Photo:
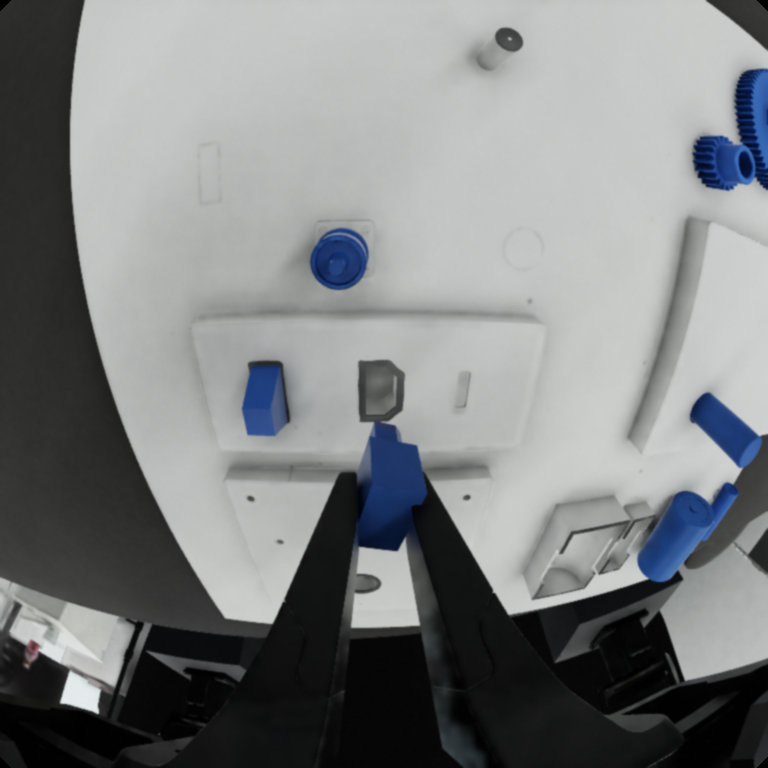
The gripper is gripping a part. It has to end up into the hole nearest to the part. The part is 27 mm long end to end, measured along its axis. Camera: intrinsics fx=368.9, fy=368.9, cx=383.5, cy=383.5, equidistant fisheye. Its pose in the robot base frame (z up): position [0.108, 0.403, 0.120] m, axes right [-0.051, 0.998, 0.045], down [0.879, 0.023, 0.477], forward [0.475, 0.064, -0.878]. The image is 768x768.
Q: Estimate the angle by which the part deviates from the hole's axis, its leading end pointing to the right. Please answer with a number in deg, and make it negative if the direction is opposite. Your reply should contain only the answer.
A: -1
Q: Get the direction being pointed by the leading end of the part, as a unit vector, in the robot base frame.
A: [0.00, -0.01, -1.00]
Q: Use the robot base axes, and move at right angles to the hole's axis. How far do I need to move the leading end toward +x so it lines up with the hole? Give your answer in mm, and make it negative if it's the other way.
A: -4
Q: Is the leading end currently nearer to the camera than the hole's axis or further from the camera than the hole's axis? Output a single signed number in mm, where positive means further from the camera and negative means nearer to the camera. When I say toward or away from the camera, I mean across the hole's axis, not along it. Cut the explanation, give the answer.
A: 4
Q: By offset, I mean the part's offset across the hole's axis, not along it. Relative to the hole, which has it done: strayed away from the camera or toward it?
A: away
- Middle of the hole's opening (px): (381, 392)
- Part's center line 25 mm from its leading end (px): (385, 515)
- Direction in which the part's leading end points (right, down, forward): [-0.06, -0.48, 0.88]
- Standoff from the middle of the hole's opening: 24 mm
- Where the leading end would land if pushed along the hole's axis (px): (377, 402)
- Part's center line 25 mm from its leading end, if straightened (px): (384, 515)
